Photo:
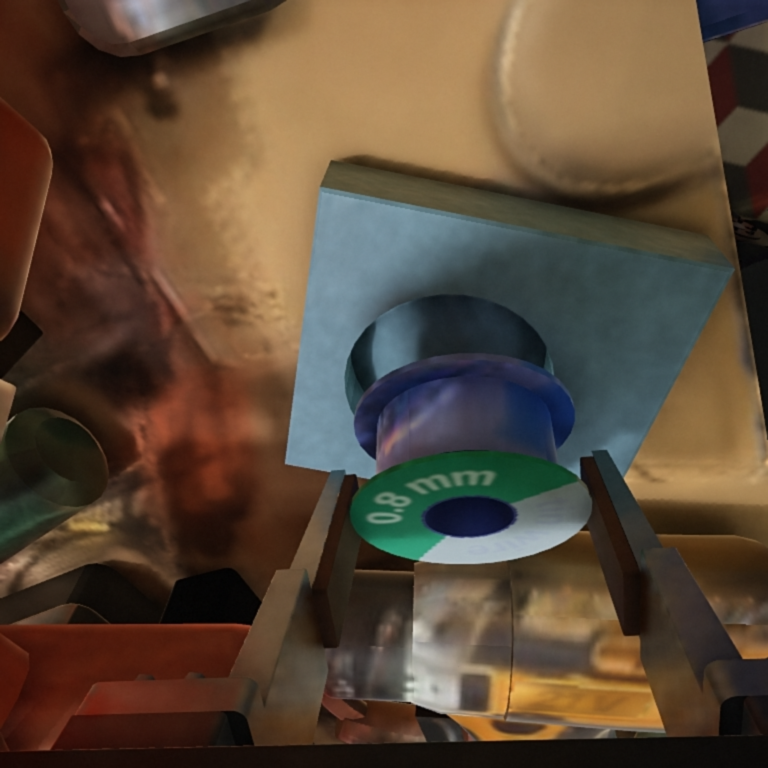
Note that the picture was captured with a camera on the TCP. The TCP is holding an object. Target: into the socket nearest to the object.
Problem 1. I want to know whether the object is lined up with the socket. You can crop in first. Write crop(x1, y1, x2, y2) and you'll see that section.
crop(230, 130, 620, 520)
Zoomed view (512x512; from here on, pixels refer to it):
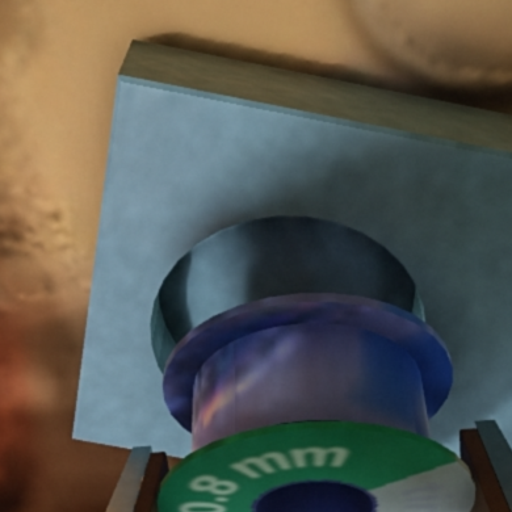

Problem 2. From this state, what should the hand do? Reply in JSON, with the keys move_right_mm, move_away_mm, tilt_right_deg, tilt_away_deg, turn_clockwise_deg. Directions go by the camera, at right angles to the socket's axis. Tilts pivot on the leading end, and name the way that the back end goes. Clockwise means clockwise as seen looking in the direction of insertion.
{"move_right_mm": -3.6, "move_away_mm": 0.9, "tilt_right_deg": -1, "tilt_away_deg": -18, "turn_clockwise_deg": 0}
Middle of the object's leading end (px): (305, 383)
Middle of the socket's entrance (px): (286, 337)
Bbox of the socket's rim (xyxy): [150, 216, 425, 438]
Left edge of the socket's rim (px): (150, 342)
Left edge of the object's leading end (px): (164, 390)
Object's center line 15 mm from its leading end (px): (309, 449)
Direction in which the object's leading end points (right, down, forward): [0.01, -0.80, 0.60]
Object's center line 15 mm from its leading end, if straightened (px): (307, 434)
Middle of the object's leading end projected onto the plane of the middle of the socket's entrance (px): (302, 333)
